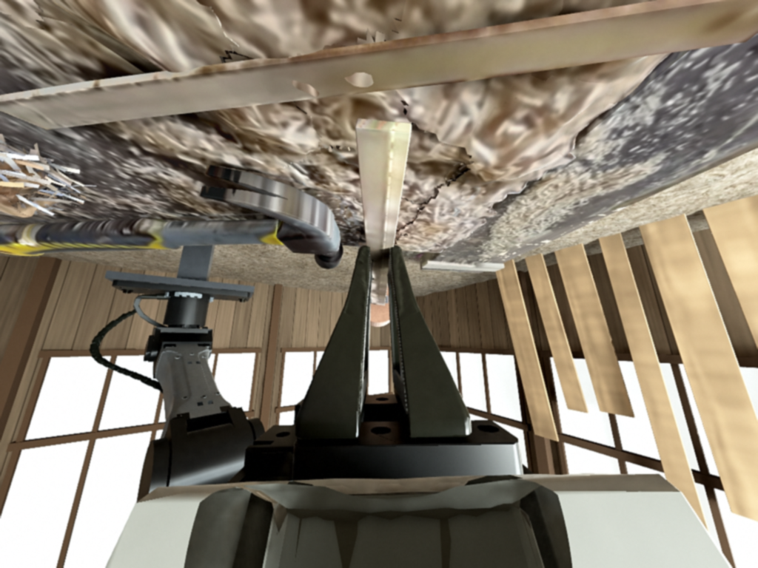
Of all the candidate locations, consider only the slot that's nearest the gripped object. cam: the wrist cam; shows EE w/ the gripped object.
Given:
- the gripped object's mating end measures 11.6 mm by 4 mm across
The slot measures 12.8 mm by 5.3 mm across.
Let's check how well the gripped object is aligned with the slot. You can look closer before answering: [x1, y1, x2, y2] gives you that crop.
[320, 230, 420, 330]
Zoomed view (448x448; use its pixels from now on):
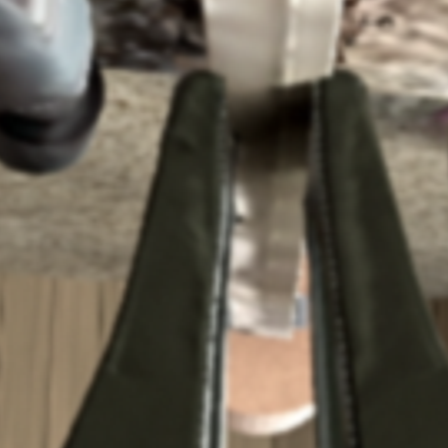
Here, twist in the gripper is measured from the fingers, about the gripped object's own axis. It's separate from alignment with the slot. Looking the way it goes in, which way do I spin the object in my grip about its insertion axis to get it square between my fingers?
Counterclockwise
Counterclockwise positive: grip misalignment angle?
-7.2°
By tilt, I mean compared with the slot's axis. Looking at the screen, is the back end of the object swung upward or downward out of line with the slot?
upward
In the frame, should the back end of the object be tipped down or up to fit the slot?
down
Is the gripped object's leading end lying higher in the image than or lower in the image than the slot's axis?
lower
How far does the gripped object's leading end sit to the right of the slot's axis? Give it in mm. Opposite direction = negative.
-0.4
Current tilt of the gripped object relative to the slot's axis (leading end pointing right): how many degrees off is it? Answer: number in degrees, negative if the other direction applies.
+0.8
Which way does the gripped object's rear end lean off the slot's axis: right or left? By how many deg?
left, 0.8°
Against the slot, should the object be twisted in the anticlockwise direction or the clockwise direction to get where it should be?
anticlockwise
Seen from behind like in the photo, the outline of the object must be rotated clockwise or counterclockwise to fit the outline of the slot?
counterclockwise
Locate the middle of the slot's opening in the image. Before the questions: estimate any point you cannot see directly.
[264, 311]
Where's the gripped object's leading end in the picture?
[262, 326]
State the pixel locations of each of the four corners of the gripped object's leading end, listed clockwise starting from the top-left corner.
[235, 312], [293, 319], [290, 339], [232, 333]
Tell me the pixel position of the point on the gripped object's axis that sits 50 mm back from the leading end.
[265, 209]
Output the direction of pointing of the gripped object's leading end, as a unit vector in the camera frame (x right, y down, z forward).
[-0.01, 0.40, 0.92]
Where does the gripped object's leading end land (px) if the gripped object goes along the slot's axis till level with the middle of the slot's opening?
[262, 326]
